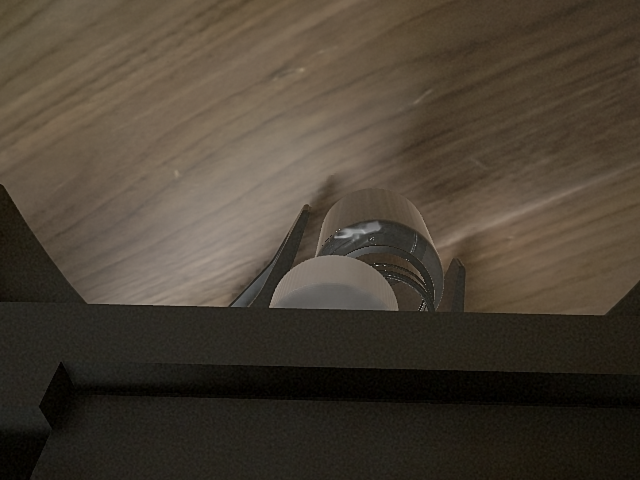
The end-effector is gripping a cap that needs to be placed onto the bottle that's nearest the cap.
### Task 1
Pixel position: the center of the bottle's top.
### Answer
(380, 323)
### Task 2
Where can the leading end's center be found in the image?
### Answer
(334, 314)
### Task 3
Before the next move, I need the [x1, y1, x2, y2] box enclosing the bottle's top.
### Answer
[325, 271, 436, 370]
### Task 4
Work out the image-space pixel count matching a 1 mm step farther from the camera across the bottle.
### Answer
3.0
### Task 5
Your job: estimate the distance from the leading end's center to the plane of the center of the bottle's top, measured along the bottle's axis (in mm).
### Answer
3.2 mm
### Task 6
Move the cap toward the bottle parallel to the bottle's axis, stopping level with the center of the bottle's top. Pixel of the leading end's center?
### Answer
(334, 309)
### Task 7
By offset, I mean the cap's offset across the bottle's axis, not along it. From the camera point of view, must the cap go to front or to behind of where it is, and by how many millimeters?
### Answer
To behind, 4.5 mm
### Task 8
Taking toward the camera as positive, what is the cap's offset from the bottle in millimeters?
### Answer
4.5 mm
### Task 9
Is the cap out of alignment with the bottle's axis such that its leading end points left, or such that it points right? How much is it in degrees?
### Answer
0°
